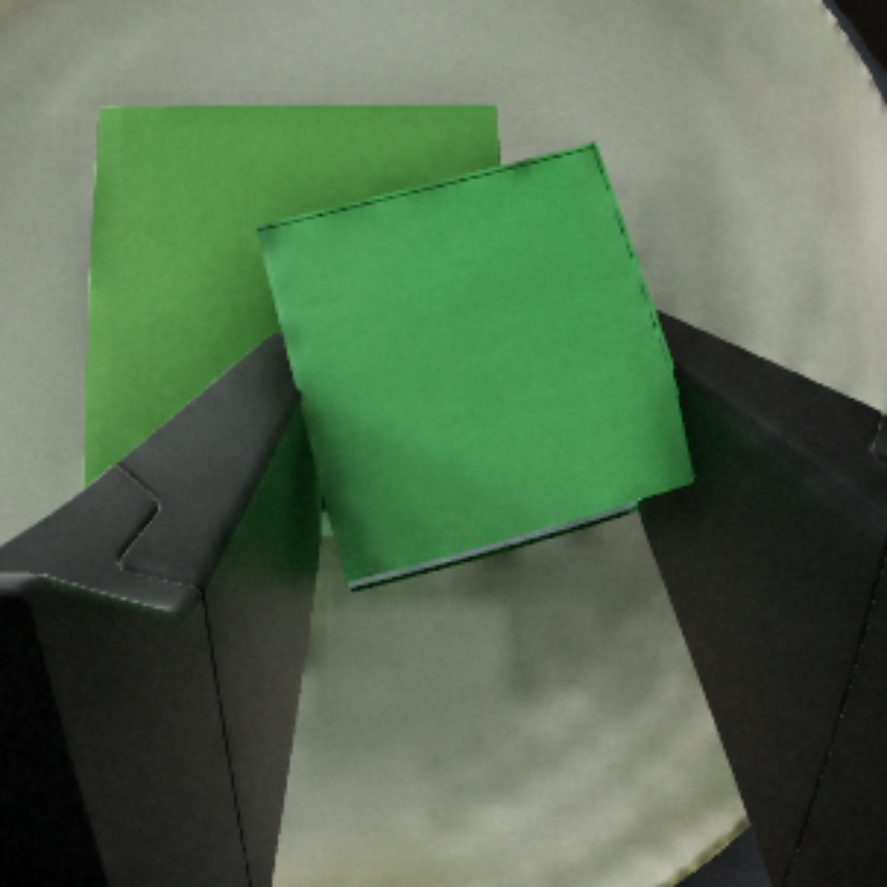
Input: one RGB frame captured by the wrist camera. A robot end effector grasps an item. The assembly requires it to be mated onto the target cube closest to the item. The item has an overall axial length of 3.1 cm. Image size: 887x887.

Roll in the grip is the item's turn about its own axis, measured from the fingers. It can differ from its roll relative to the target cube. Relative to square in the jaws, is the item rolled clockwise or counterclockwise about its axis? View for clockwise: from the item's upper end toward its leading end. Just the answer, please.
counterclockwise

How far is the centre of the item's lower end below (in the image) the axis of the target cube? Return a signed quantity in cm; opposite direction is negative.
+1.5

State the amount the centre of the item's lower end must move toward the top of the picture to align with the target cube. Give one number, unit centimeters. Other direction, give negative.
+1.5

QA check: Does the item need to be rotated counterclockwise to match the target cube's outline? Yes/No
No

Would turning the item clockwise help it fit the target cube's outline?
Yes.

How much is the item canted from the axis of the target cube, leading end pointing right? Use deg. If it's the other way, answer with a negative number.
+3

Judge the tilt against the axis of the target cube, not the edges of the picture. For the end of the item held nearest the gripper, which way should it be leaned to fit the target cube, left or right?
right
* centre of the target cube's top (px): (299, 297)
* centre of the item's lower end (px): (455, 417)
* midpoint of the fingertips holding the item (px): (447, 375)
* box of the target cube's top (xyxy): [78, 101, 523, 509]
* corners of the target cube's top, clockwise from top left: (99, 104), (498, 101), (523, 506), (78, 509)
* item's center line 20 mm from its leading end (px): (471, 378)
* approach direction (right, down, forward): [-0.01, 0.37, 0.93]
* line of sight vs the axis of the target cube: 16°
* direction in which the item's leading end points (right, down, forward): [0.03, 0.38, 0.92]
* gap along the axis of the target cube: 0.5 cm
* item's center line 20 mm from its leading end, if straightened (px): (481, 381)
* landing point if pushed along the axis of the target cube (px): (449, 425)
